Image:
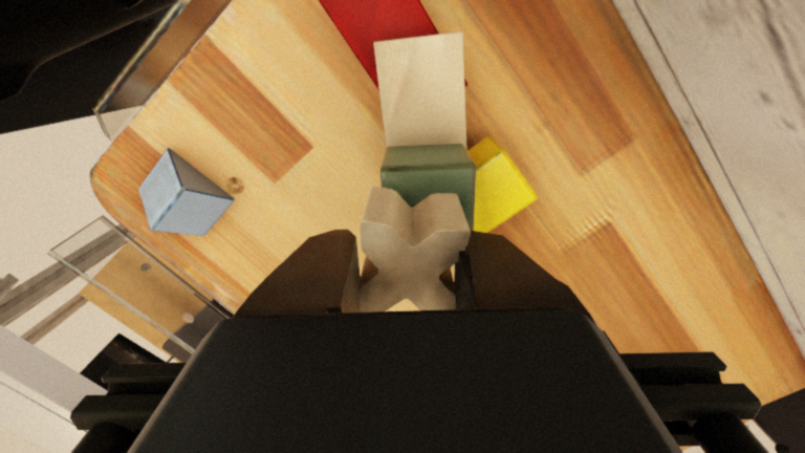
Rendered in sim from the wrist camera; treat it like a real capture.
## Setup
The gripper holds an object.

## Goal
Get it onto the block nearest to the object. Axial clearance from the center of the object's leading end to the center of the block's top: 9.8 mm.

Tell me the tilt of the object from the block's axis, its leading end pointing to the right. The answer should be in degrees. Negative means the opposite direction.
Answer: 0
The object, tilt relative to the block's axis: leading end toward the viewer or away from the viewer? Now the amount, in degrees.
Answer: 0°
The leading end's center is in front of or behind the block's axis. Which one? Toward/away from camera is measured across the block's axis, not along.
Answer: behind
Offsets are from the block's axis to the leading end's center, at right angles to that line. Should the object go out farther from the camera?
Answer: No
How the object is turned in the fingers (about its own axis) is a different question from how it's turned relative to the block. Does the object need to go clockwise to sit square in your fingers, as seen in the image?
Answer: No
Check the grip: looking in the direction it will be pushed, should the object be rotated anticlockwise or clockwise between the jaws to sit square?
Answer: It should be rotated anticlockwise between the jaws.
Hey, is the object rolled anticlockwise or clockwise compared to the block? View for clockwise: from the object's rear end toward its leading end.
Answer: clockwise
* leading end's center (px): [409, 229]
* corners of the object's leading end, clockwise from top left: [370, 184], [458, 193], [445, 269], [364, 262]
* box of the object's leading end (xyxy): [364, 184, 458, 269]
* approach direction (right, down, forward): [0.00, -0.42, 0.91]
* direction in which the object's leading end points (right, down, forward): [0.01, -0.42, 0.91]
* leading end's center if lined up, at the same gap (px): [430, 225]
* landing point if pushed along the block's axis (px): [409, 216]
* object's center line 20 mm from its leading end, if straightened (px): [410, 264]
